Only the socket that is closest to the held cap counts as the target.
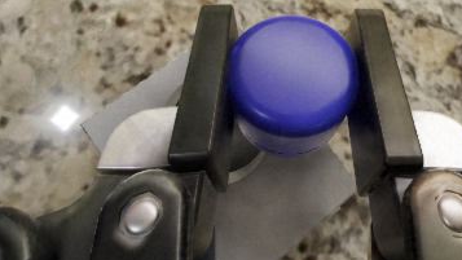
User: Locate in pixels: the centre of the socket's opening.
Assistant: (216, 127)
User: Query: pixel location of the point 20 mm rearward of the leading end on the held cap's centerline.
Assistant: (293, 67)
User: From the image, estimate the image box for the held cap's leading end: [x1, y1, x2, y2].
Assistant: [234, 55, 342, 157]
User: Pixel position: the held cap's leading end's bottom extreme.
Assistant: (290, 158)
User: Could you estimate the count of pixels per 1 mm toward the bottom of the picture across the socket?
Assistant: 3.5
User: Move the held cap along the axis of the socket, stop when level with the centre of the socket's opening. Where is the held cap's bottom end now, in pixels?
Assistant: (286, 101)
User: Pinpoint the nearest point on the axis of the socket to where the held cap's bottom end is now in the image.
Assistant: (212, 130)
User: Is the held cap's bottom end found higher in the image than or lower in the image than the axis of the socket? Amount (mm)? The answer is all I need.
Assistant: Higher, 8 mm
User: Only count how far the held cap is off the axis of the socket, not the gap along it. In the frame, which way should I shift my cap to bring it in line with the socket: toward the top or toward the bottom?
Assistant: bottom
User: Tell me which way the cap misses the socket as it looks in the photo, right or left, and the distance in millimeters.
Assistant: Right, 21 millimeters
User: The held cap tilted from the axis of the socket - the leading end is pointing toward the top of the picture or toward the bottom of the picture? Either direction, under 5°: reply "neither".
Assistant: Down
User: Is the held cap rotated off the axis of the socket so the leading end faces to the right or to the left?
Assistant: Right
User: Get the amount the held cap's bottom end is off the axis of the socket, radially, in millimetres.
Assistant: 22 mm
